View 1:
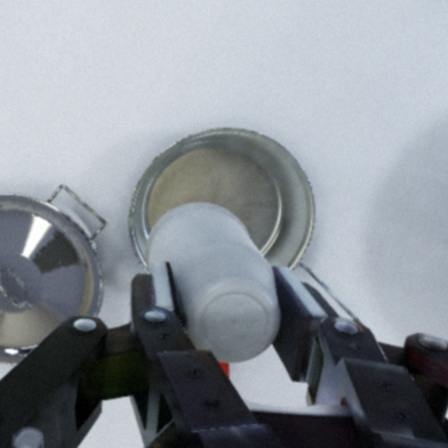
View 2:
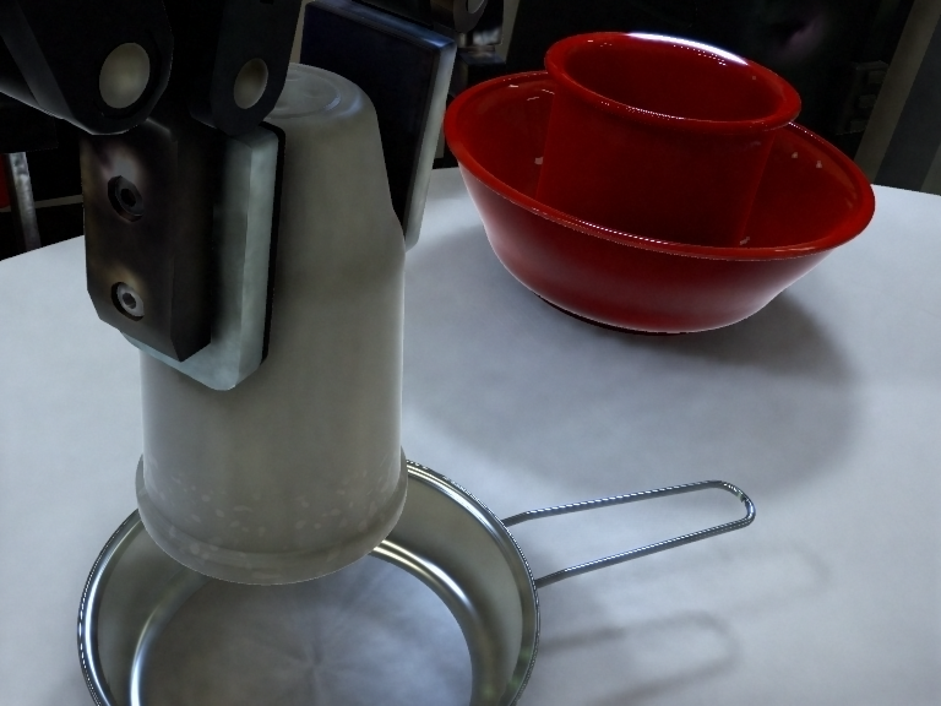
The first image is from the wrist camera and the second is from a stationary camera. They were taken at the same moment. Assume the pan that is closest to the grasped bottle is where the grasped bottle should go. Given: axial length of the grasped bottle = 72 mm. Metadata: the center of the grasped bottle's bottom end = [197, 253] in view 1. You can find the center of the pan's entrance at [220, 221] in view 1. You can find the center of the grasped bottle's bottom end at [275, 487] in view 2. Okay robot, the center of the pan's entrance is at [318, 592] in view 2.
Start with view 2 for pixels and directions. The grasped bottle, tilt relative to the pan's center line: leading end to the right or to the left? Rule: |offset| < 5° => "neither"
neither
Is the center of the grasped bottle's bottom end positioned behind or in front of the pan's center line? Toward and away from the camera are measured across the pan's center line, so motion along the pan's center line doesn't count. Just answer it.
In front
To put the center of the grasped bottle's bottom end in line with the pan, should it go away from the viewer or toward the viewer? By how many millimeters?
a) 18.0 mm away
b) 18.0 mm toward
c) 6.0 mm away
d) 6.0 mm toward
a
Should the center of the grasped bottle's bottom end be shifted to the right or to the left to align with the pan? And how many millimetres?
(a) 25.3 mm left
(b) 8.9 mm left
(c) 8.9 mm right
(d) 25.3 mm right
c
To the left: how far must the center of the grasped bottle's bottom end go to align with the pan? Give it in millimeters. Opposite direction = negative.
-8.9
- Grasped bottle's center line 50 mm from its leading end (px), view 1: [219, 296]
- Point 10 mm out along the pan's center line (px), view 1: [224, 226]
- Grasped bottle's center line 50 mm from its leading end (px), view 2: [273, 234]
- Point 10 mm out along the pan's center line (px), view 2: [319, 561]
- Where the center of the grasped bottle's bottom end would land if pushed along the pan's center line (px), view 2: [273, 662]
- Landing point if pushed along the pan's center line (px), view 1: [183, 225]
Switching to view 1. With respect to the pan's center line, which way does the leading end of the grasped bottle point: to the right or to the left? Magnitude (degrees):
Right, 0.2°
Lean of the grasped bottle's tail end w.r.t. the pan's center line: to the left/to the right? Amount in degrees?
Left, 0.2°
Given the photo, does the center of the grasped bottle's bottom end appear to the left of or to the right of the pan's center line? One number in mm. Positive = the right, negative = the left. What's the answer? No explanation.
-19.9
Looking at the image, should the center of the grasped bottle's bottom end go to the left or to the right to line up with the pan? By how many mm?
Right, 19.9 mm
